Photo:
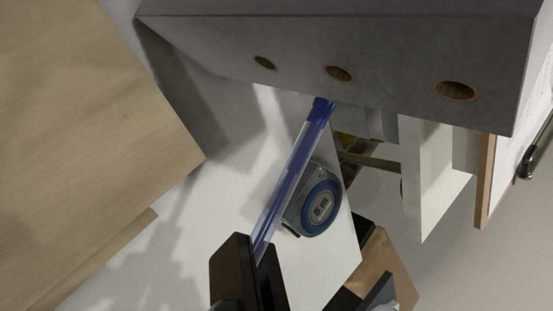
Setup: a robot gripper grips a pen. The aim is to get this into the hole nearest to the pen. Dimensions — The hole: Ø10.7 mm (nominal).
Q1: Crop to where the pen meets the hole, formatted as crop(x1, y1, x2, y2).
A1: crop(270, 30, 420, 180)
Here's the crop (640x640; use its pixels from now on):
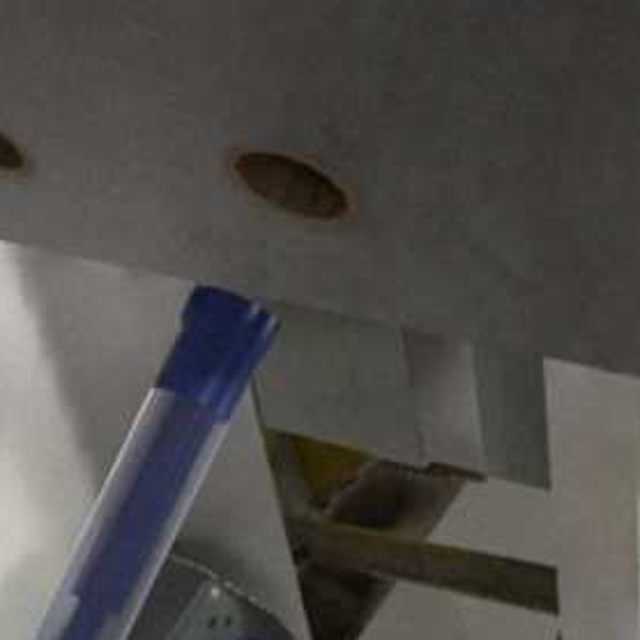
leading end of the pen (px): [237, 307]
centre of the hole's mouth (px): [291, 186]
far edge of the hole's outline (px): [281, 208]
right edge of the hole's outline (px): [347, 211]
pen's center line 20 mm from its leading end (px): [142, 505]
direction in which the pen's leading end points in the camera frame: [0.43, -0.90, -0.01]
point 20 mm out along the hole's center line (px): [194, 389]
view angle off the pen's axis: 77°
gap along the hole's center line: 10 mm
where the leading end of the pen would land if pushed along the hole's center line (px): [285, 207]
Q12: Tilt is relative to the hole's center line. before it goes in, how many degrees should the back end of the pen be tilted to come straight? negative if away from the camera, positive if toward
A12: +4°
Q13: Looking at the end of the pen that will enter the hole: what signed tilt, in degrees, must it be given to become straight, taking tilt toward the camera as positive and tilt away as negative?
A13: -4°
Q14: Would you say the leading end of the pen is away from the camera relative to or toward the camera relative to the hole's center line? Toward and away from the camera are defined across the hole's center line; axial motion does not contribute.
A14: away
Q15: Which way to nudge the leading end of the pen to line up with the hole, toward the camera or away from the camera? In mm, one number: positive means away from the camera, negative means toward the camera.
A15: -5
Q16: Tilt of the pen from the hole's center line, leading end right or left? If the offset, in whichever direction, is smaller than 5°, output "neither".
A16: neither
